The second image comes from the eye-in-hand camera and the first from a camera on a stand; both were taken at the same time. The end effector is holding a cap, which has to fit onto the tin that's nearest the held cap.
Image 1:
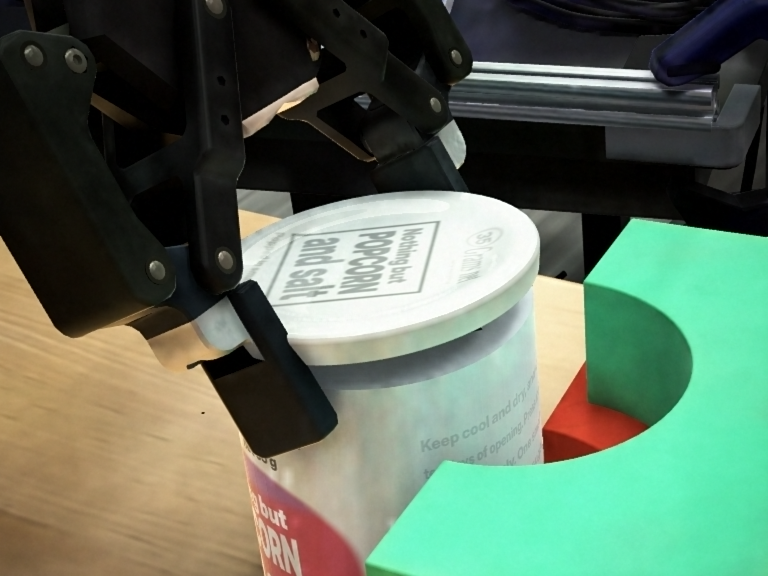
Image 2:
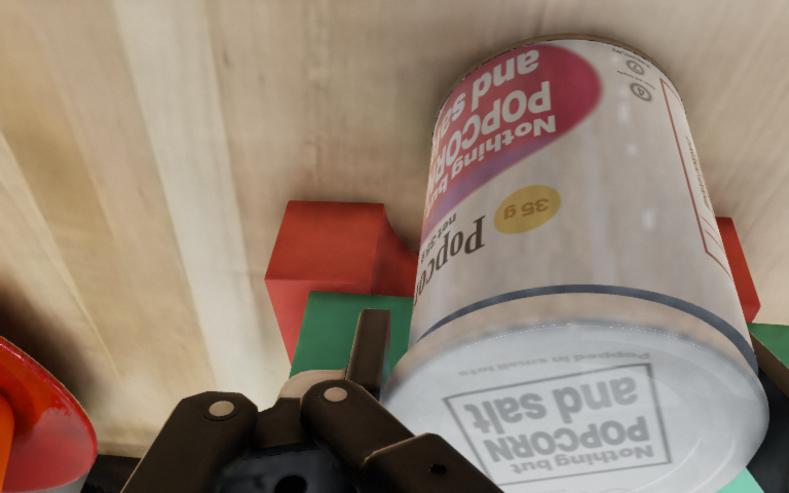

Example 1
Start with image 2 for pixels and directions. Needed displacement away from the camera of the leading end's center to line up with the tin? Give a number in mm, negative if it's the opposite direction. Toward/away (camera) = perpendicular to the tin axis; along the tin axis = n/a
-1
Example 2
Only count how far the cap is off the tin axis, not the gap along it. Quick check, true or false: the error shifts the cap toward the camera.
False
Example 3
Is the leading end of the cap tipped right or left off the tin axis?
Left
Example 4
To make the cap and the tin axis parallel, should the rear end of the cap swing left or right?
Left
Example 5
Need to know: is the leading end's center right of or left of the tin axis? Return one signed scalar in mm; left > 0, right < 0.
3
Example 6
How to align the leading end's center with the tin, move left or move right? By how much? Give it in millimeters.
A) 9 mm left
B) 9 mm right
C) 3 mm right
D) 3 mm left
C
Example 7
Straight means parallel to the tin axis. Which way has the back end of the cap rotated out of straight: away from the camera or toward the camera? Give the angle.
Toward the camera, 5°
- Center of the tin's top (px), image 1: (375, 300)
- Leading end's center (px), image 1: (372, 285)
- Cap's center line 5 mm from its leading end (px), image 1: (369, 265)
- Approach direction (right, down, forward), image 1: [0.10, 0.86, 0.50]
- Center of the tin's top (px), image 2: (572, 390)
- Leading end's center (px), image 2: (559, 417)
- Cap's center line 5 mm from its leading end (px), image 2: (562, 437)
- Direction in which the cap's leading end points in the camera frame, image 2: [0.06, -0.67, 0.74]
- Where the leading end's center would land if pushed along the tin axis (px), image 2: (557, 392)
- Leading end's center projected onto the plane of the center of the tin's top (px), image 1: (375, 307)
